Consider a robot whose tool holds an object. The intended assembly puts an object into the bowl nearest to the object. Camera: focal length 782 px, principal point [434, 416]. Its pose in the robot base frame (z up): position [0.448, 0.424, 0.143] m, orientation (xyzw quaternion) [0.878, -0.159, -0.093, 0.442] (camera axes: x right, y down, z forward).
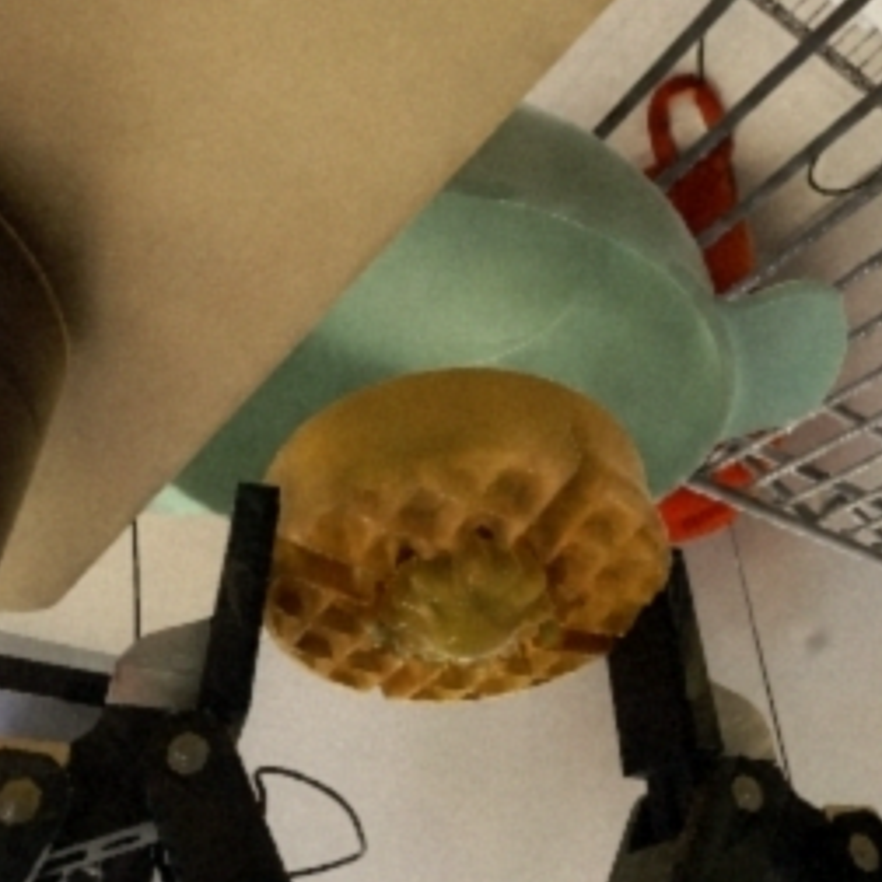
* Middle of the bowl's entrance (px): [417, 431]
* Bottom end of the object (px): [453, 507]
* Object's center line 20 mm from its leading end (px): [465, 592]
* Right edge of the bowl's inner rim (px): [710, 439]
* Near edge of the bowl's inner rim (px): [415, 189]
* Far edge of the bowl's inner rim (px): [418, 561]
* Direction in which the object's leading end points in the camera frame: [-0.09, -0.66, 0.75]
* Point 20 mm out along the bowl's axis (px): [413, 521]
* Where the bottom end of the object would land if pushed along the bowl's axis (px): [453, 453]
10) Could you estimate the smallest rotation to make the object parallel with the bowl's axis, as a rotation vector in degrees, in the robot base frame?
[9, -11, 0]
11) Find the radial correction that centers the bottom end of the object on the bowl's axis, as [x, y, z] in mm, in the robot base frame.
[-4.1, 9.8, 0.0]
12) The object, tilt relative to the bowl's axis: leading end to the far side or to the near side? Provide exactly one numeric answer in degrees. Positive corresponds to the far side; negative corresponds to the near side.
12
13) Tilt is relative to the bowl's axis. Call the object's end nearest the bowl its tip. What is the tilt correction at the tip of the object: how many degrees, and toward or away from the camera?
12° toward the camera
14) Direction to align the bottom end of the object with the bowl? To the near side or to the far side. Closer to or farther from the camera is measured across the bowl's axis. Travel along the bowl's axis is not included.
Near side
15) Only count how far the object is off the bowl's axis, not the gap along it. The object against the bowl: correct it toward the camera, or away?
toward the camera
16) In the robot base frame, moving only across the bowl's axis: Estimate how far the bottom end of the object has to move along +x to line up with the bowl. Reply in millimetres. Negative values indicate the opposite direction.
-4.1
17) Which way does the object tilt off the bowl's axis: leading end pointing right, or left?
Left
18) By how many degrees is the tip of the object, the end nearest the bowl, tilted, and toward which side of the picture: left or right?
6° to the left
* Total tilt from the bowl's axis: 14°
